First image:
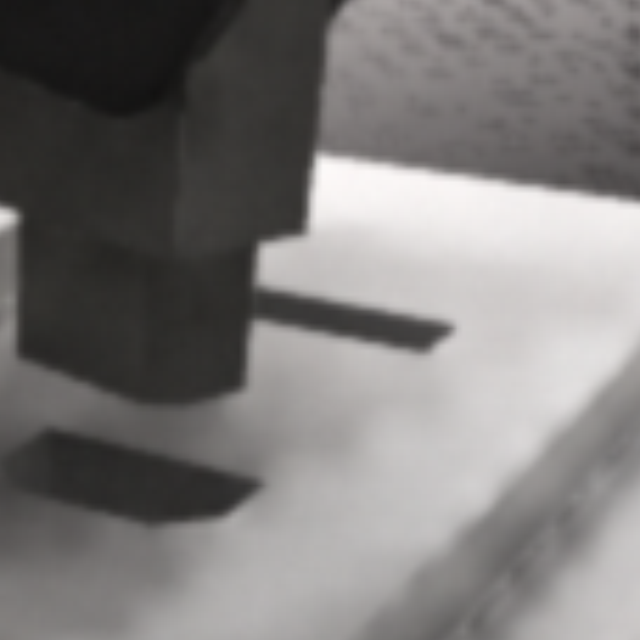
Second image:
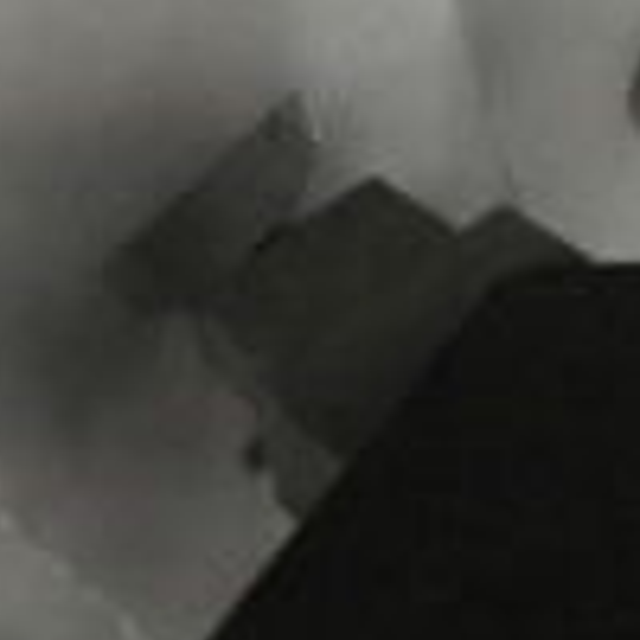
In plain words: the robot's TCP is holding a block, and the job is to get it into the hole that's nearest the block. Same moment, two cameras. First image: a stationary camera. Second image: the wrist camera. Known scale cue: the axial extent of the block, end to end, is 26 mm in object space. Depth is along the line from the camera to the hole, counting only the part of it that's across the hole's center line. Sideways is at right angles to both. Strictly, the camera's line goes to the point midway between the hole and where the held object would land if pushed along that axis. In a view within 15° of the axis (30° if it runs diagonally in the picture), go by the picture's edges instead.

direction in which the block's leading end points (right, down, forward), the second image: [-0.65, -0.44, 0.62]
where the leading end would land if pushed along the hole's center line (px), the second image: (219, 217)
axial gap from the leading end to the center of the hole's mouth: 7.9 mm
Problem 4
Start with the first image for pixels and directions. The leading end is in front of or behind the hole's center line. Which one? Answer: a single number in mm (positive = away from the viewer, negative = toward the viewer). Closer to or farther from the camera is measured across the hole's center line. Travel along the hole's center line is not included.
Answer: +0.4
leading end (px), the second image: (291, 276)
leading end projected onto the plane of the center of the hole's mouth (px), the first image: (119, 475)
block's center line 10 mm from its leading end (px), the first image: (126, 218)
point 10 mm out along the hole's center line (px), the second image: (314, 294)
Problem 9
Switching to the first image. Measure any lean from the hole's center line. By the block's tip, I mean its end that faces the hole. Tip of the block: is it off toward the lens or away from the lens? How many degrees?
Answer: Toward the lens, 4°
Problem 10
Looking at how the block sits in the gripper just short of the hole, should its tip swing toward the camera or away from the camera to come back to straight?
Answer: Its tip should swing 4° away from the camera.
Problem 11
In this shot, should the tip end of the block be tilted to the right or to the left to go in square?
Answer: It should be tilted to the right.
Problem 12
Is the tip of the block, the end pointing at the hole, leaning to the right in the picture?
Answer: No
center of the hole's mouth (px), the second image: (223, 218)
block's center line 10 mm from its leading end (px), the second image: (388, 351)
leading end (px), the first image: (119, 368)
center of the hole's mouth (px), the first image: (118, 477)
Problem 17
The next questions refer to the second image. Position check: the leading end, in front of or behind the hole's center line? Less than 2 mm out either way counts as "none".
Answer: none
